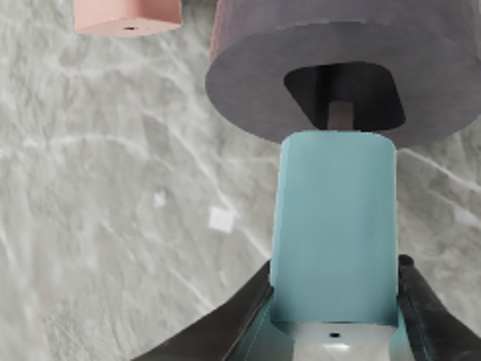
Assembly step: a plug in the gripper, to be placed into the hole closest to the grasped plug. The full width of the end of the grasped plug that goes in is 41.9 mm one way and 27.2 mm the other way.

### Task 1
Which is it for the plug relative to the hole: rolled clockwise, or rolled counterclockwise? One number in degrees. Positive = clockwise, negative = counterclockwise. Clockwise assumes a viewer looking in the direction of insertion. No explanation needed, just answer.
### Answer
13

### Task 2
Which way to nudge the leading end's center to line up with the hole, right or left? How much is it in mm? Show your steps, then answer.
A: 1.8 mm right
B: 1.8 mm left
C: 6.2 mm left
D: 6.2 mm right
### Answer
Leading end at [341, 114], hole at [348, 102]
Gap along the axis ≈ 6.5 mm
Pushed straight in, it lands at [342, 92]
Its miss has a component of 6.5 px left
Scale that way ≈ 3.59 px/mm
Offset = 6.5 / 3.59 = 1.8 mm
Answer: A

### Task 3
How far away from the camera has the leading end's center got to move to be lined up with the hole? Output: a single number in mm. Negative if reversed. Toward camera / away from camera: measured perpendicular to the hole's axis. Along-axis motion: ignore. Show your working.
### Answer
Leading end at [341, 114], hole at [348, 102]
Gap along the axis ≈ 6.5 mm
Pushed straight in, it lands at [342, 92]
Its miss has a component of 9.3 px toward the camera
Scale that way ≈ 1.61 px/mm
Offset = 9.3 / 1.61 = 5.8 mm
Answer: 5.8

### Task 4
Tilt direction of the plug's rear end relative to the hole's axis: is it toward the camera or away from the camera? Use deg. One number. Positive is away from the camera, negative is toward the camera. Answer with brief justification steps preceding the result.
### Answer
If it were straight, the plug would be seen about 65° from end-on
It's seen about 60° from end-on
Its rear end leans 65 - 60 = 5° toward the camera, so its leading end points away from the camera
Answer: -5

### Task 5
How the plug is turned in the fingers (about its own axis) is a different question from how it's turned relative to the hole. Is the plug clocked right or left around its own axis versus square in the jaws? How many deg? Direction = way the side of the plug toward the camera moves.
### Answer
0°

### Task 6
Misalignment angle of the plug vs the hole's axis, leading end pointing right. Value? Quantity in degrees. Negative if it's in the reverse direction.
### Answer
1

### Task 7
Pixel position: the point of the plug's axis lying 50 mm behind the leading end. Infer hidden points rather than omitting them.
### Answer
[335, 300]

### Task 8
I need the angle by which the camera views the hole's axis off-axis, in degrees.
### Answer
64°

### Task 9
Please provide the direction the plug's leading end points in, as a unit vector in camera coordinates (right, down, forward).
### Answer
[0.01, -0.92, 0.39]

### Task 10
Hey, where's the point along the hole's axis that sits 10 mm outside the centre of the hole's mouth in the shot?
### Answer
[348, 134]

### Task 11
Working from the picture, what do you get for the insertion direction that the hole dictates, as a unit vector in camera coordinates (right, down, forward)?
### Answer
[0.00, -0.95, 0.31]
